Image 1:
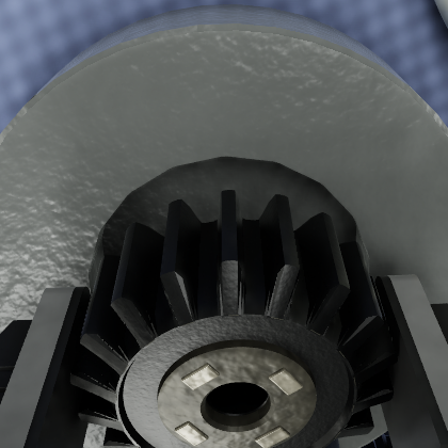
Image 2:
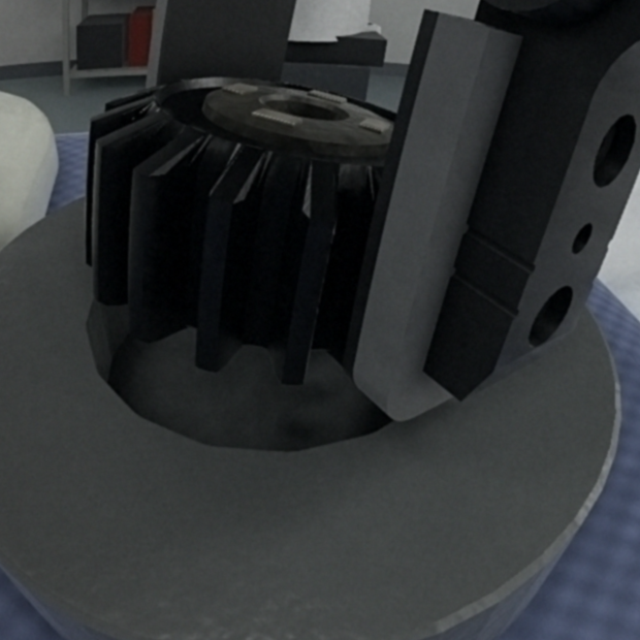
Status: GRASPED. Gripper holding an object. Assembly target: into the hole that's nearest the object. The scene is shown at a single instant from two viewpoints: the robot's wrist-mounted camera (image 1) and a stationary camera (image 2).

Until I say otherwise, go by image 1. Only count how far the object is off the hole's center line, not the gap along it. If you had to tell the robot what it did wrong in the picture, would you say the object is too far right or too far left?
I'd say it's too far right.
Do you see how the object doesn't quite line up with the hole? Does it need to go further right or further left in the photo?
It needs to go further left.
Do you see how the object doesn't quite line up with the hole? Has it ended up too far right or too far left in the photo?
It's ended up too far right.
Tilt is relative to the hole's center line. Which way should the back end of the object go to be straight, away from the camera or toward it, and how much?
Toward the camera, 9 degrees.
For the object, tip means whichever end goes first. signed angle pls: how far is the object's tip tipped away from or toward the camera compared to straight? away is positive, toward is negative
-9°
